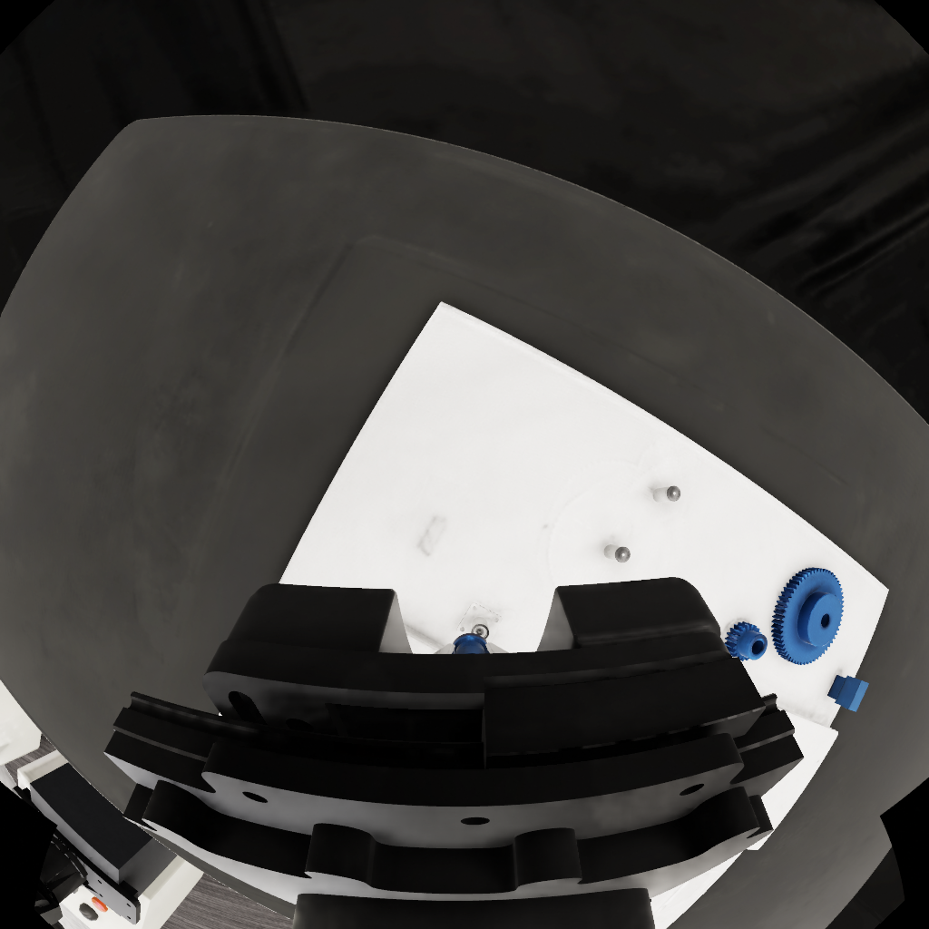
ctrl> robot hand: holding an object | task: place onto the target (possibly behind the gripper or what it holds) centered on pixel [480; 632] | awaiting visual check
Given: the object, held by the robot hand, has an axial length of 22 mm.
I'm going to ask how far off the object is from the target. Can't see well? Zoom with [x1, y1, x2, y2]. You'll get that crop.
[410, 590, 510, 690]
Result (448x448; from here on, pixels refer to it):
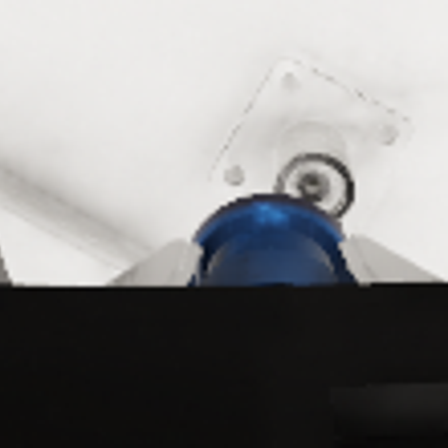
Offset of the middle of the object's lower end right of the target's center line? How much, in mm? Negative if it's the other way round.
-5
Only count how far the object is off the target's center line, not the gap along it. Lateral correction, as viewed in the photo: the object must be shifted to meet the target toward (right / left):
Right
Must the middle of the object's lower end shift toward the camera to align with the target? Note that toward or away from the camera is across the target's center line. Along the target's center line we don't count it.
no
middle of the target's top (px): (314, 192)
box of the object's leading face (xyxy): [187, 189, 351, 323]
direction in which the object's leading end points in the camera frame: [0.00, -0.13, 0.99]
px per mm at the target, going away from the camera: 9.0
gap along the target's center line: 29 mm
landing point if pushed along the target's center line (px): (268, 174)
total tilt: 14 deg
